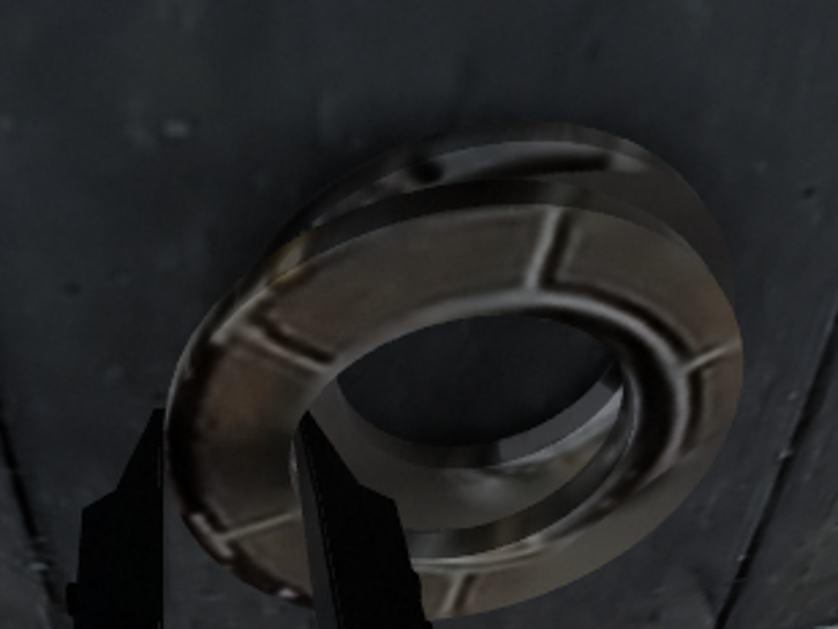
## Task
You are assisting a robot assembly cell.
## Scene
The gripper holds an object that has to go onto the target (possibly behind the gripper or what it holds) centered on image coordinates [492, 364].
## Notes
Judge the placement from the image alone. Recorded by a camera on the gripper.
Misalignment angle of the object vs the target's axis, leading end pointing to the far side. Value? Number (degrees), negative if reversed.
1
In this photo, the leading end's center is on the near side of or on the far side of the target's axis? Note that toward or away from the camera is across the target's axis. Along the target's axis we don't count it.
near side
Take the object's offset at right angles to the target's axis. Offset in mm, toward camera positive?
8.4 mm
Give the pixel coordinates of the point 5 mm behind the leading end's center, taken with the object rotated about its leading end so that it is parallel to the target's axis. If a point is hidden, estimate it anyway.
[464, 443]
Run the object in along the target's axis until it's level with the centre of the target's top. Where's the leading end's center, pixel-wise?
[436, 350]
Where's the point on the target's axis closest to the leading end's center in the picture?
[517, 436]
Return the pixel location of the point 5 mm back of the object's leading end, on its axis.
[464, 443]
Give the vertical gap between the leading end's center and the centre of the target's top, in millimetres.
19.8 mm
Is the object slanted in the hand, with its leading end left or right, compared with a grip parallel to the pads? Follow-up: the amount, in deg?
0 deg
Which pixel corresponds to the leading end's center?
[458, 423]
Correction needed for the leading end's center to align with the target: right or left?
right
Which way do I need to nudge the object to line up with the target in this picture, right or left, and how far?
Right, 9.4 mm
